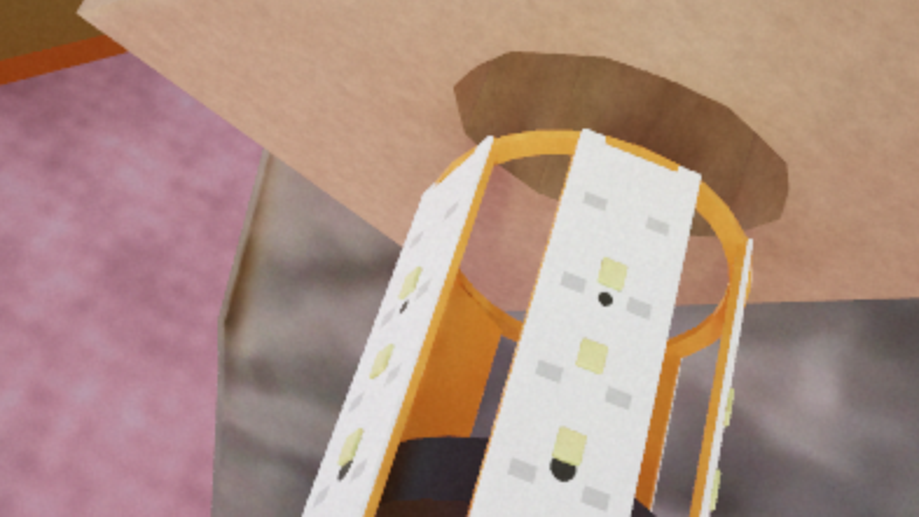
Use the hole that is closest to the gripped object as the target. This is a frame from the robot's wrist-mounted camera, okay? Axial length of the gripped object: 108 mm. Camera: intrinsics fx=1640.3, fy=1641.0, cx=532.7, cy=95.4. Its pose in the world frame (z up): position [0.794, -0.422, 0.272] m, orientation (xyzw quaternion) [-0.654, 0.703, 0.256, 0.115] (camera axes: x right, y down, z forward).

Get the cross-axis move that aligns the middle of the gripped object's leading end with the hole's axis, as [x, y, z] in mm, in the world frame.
[1.0, -0.8, 1.1]
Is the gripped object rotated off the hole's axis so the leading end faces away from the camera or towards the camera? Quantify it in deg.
away, 18°
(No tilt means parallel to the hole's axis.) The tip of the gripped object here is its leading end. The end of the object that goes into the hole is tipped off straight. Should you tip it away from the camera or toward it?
toward
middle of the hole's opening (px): (619, 150)
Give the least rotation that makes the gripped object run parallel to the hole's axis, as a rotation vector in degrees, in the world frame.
[-9, -14, -8]
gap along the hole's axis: 13.0 mm
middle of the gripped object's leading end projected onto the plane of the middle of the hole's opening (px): (618, 156)
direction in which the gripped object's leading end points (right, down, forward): [0.22, -0.67, 0.71]
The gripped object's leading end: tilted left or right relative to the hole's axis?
left
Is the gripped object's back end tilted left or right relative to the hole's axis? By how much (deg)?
right, 3°
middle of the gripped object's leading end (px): (586, 251)
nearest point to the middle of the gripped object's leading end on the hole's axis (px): (586, 245)
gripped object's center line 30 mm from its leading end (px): (529, 462)
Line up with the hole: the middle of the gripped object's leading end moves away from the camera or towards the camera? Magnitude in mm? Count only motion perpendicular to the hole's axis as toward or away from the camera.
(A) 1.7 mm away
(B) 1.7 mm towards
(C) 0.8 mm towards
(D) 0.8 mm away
B
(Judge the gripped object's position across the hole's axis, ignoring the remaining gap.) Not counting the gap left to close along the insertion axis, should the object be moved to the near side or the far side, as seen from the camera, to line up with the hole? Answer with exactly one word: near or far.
near
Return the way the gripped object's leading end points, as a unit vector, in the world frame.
[0.50, 0.17, -0.85]
